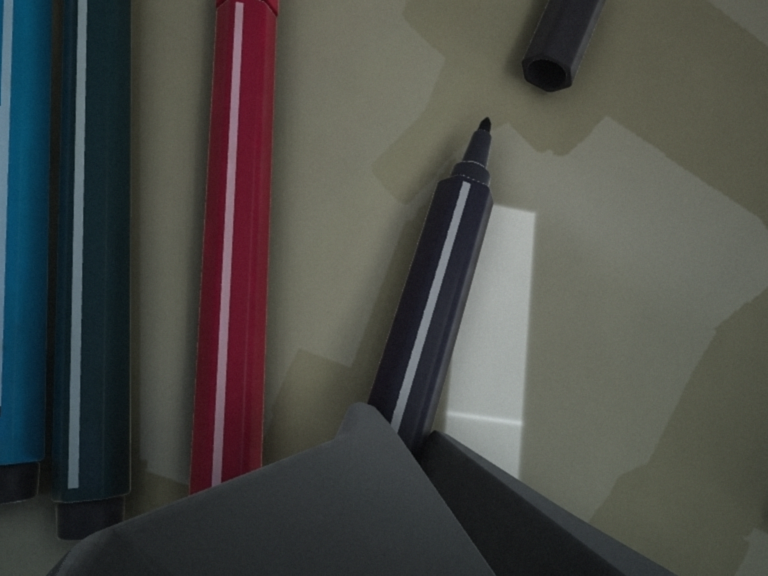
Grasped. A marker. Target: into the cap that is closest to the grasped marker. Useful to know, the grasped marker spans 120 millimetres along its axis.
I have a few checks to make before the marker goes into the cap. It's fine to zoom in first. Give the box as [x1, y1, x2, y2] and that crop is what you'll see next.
[300, 0, 670, 370]
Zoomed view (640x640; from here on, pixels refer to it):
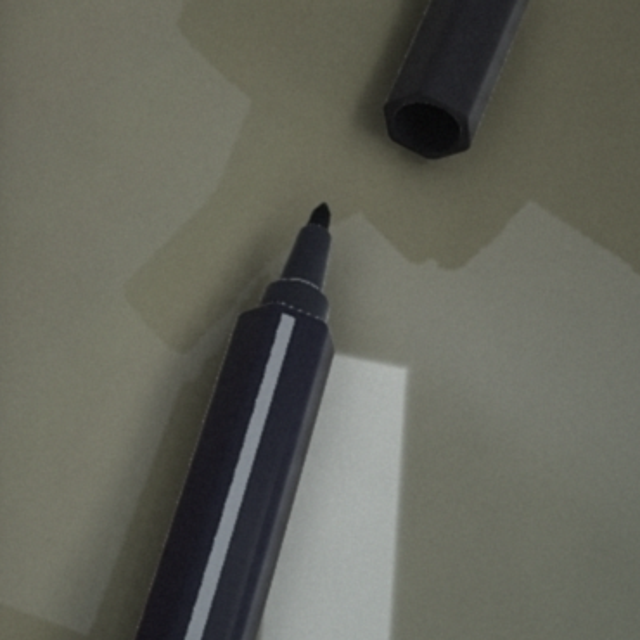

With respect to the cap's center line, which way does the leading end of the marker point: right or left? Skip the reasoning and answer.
Left

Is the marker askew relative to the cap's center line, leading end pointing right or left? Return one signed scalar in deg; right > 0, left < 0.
-6

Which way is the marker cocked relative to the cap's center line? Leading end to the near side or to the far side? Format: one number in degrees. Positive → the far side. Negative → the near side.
5

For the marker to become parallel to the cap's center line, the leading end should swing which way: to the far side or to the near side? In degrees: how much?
Near side, 5 deg

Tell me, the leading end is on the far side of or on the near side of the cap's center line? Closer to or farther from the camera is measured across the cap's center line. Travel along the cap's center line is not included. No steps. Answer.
Near side

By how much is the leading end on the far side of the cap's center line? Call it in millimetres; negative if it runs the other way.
-5.1

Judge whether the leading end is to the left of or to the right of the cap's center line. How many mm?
Left, 7.3 mm
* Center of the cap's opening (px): (426, 128)
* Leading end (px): (324, 202)
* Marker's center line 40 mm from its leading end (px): (231, 520)
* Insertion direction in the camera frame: [0.40, -0.87, 0.29]
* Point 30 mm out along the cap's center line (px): (339, 334)
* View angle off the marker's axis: 51 deg
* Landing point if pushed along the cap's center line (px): (380, 77)
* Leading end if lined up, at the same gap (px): (374, 251)
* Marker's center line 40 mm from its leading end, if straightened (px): (185, 516)
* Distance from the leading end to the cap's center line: 8.9 mm
